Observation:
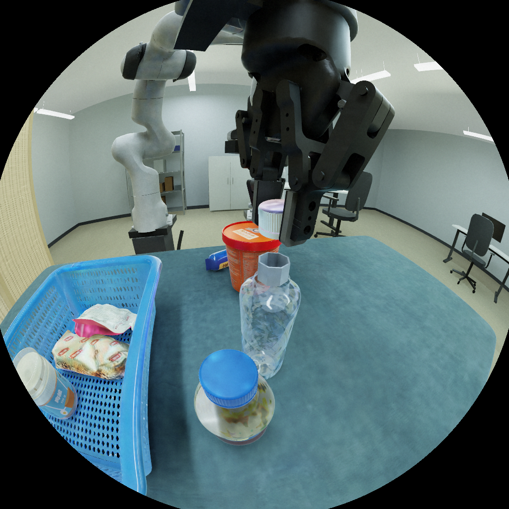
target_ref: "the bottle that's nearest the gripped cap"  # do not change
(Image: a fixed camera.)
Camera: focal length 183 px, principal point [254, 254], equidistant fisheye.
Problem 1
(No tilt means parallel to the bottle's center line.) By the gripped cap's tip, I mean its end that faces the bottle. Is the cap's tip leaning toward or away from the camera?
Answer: It's leaning away from the camera.

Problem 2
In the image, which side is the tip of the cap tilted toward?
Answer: Right

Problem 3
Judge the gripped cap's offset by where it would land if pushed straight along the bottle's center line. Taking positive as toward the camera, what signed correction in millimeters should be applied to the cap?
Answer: +8 mm

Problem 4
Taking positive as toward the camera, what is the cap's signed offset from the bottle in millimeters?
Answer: -8 mm

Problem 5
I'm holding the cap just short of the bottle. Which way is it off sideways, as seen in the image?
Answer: Right.

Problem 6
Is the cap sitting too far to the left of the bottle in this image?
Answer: No

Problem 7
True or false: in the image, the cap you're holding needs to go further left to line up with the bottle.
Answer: True
